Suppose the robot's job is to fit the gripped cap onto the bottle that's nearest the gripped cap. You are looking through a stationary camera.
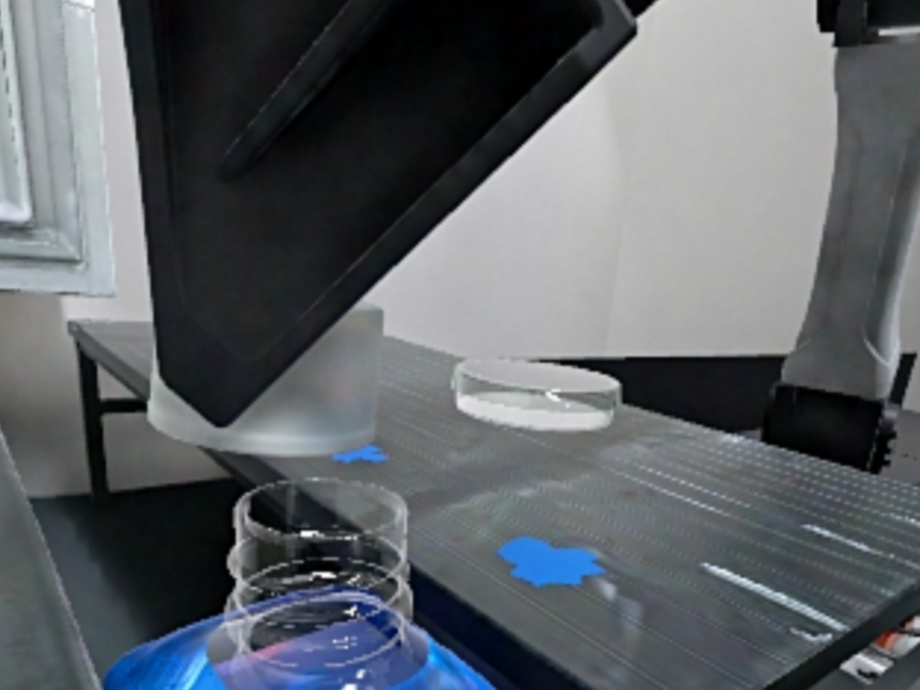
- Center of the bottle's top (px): [323, 504]
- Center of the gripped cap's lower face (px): [267, 425]
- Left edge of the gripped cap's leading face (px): [149, 414]
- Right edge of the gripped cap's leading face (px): [373, 436]
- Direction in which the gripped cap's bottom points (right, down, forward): [-0.18, 0.94, 0.28]
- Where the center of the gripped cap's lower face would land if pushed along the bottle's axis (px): [268, 499]
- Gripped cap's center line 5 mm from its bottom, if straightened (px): [267, 400]
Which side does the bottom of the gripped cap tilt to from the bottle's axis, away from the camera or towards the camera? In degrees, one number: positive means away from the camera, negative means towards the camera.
0
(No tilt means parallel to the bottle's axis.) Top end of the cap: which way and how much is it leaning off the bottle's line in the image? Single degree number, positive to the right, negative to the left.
5°
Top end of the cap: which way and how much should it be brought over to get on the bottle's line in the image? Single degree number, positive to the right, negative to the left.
-5°
